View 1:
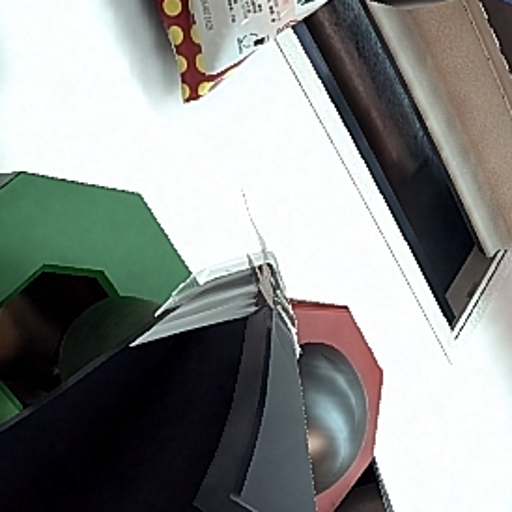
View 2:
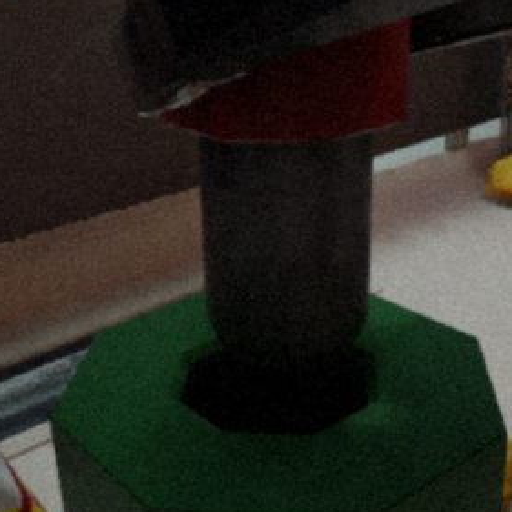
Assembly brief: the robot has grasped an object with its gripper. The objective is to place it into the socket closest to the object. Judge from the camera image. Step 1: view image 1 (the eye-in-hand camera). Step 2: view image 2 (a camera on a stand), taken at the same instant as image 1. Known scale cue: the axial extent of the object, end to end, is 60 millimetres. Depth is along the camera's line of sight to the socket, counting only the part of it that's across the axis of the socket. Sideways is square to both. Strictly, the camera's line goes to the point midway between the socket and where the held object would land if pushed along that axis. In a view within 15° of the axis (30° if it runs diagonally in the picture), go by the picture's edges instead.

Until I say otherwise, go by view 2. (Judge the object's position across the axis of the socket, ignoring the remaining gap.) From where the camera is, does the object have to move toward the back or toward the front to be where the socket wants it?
front

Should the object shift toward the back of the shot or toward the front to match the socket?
Toward the front

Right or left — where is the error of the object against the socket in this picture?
Right

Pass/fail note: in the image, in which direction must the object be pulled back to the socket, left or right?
Left
